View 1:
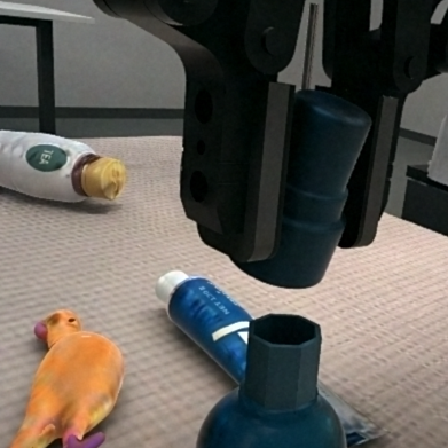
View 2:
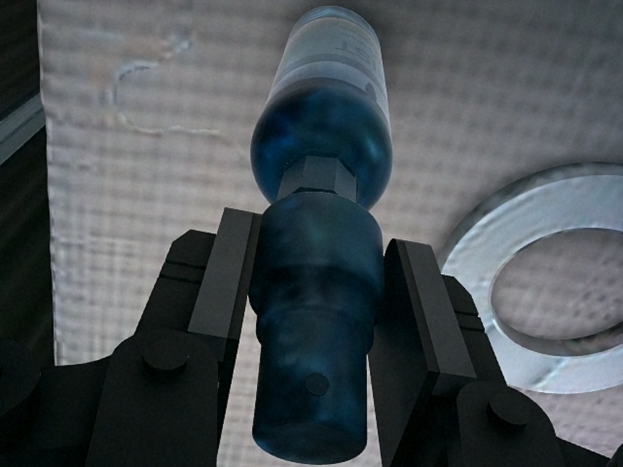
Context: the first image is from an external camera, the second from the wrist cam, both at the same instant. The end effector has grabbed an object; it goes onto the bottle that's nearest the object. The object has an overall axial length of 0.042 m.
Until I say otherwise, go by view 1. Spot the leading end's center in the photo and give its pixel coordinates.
(275, 261)

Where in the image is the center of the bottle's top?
(285, 329)

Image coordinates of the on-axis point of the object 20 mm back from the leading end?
(299, 190)

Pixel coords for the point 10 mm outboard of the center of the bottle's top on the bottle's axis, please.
(289, 292)

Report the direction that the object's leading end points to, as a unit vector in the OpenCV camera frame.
[-0.35, 0.82, 0.45]

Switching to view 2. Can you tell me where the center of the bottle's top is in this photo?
(313, 224)

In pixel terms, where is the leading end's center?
(320, 235)

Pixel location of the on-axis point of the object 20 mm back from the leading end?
(312, 320)

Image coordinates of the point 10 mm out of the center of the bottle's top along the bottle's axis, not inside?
(310, 249)

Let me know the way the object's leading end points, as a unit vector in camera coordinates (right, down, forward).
[0.07, -0.73, 0.68]

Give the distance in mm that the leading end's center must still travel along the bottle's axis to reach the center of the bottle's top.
15.2 mm

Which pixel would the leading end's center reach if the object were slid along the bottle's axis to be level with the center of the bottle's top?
(324, 197)

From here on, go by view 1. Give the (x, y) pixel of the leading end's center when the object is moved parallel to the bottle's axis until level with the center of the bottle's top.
(269, 317)

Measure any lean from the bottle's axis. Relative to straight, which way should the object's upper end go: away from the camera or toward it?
Its upper end should go away from the camera.

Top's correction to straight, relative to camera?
9.7° away from the camera.

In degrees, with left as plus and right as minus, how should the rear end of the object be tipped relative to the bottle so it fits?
+11.8°

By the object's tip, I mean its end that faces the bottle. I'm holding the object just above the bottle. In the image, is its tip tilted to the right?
No

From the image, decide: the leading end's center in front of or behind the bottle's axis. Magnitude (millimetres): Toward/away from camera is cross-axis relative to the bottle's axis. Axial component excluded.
behind, 6.0 mm

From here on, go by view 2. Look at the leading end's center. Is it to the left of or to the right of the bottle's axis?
right
